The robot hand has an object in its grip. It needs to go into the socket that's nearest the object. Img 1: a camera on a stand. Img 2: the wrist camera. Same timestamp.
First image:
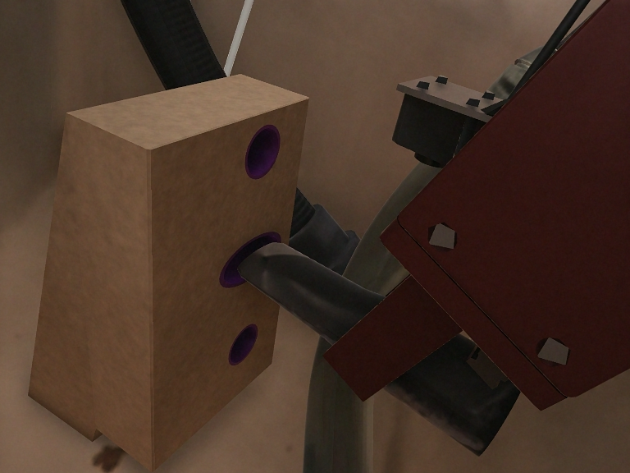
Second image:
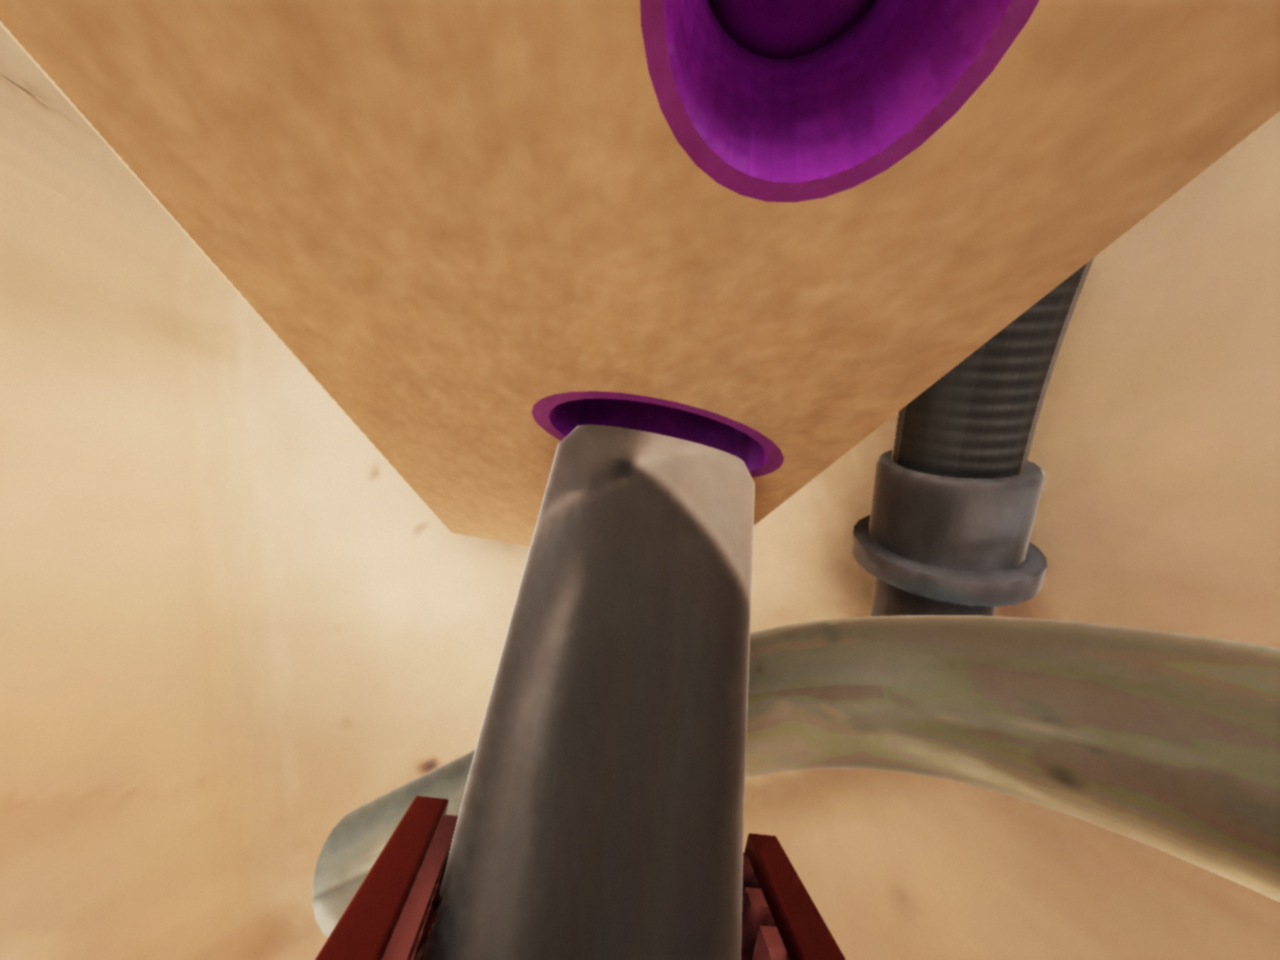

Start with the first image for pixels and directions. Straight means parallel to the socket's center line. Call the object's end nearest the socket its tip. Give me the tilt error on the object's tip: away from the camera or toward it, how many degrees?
Toward the camera, 5°

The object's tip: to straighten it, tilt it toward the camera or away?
Away, by 5°.

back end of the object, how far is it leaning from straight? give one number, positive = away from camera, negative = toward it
+5°

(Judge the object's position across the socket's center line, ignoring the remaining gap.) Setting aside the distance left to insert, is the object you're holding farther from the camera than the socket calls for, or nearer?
Nearer

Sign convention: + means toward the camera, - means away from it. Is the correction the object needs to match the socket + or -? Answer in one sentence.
The correction is -.

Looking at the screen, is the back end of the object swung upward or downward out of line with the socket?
downward

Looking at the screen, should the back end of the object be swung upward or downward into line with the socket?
upward

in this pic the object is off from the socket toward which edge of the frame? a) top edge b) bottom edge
a

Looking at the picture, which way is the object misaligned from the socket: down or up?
Up

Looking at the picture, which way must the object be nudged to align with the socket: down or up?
Down
